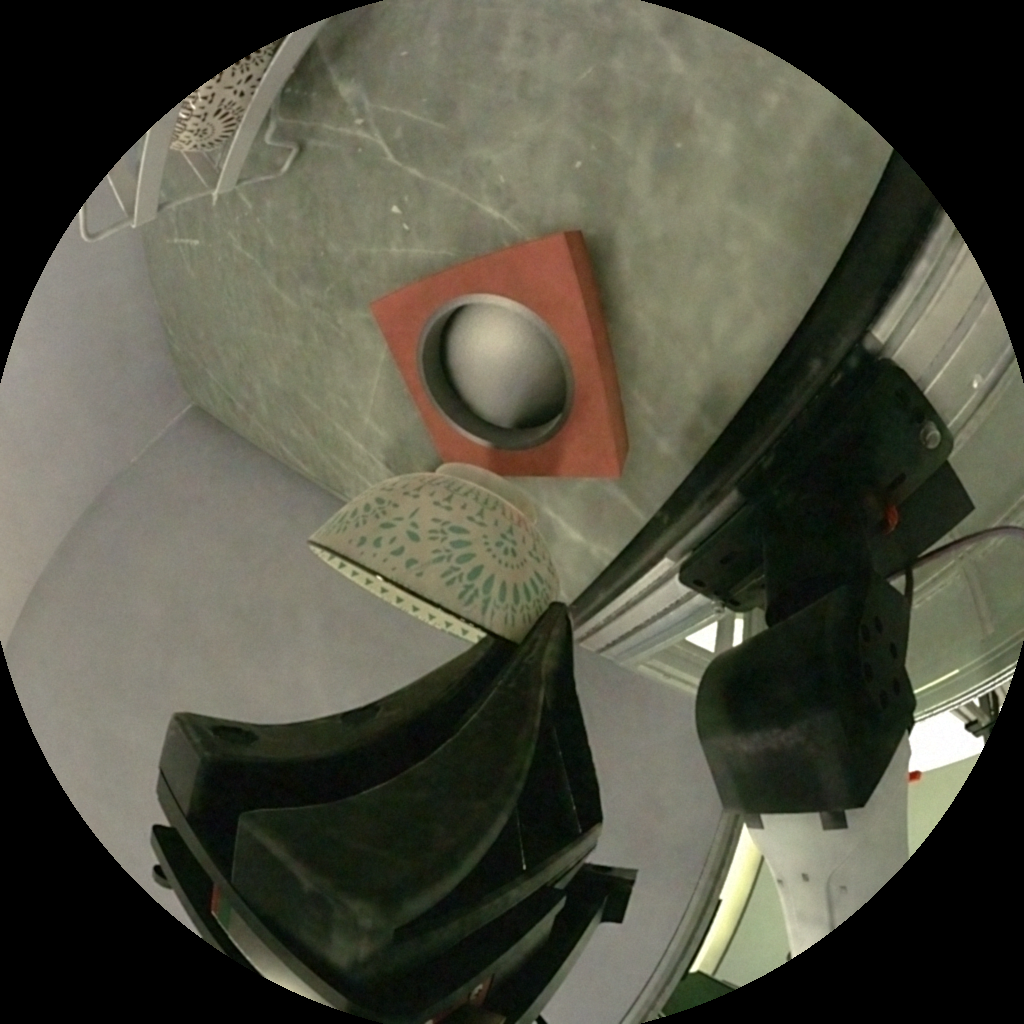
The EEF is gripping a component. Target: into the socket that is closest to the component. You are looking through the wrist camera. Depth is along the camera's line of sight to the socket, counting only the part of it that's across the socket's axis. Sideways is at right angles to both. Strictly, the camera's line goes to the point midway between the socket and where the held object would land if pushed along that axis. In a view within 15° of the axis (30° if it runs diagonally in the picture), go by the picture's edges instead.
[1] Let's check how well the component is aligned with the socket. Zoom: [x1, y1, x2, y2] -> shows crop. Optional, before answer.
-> [210, 240, 770, 800]
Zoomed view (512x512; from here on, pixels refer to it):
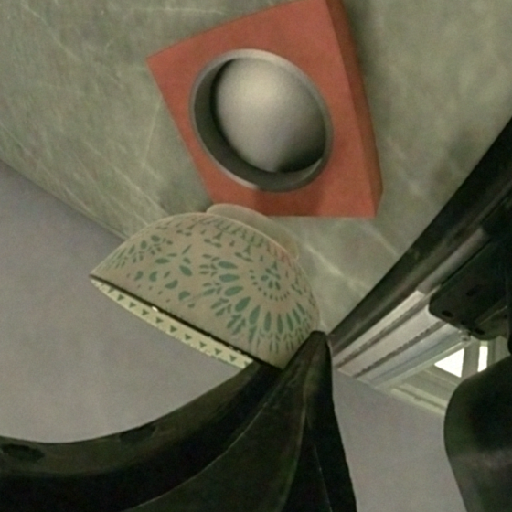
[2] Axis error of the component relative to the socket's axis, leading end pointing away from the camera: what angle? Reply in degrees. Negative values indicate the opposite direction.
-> -12
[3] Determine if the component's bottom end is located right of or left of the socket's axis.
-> right
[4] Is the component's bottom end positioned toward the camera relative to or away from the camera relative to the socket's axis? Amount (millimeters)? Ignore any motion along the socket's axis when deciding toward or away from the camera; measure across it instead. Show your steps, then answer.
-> Leading end at (252, 235), socket at (254, 127)
Gap along the axis ≈ 41.0 mm
Pushed straight in, it lands at (282, 190)
Its miss has a component of 31.9 px away from the camera
Scale that way ≈ 1.32 px/mm
Offset = 31.9 / 1.32 = 24.2 mm
So: away, 24.2 mm
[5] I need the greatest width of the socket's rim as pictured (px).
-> 144 px
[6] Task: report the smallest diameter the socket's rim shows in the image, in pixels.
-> 116 px
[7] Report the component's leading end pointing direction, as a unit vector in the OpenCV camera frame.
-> [0.39, -0.82, 0.41]
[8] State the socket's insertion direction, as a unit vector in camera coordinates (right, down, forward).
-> [0.40, -0.68, 0.61]
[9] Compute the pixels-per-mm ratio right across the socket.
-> 1.8
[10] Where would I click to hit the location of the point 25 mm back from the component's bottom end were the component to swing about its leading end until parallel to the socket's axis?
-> (229, 269)
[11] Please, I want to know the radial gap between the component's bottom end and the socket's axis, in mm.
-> 43.0 mm
